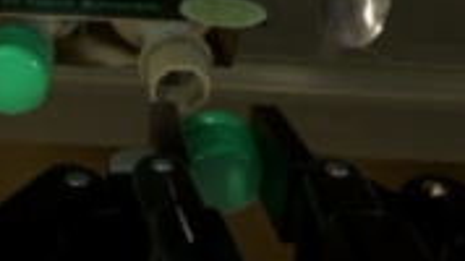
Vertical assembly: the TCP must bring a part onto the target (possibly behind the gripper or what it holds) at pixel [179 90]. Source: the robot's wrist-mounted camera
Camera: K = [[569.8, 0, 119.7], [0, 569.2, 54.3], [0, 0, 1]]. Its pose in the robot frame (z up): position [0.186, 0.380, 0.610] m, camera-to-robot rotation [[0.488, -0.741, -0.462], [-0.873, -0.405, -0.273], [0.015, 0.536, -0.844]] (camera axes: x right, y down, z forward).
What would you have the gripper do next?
Shift the part 6 mm left and 5 mm closer to the camera. Then slide it straight on.
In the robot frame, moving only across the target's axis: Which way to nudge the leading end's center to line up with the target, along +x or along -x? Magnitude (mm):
0 mm
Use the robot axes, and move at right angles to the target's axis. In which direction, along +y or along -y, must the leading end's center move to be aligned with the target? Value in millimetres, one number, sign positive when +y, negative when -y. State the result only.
+8
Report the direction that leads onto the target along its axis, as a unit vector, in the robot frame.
[0.00, 0.00, -1.00]
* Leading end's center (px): [209, 143]
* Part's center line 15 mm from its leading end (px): [217, 180]
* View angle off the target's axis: 37°
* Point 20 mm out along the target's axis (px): [186, 130]
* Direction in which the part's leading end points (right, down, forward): [-0.01, -0.55, 0.83]
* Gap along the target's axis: 22 mm
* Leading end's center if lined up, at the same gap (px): [187, 134]
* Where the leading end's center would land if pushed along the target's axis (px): [199, 98]
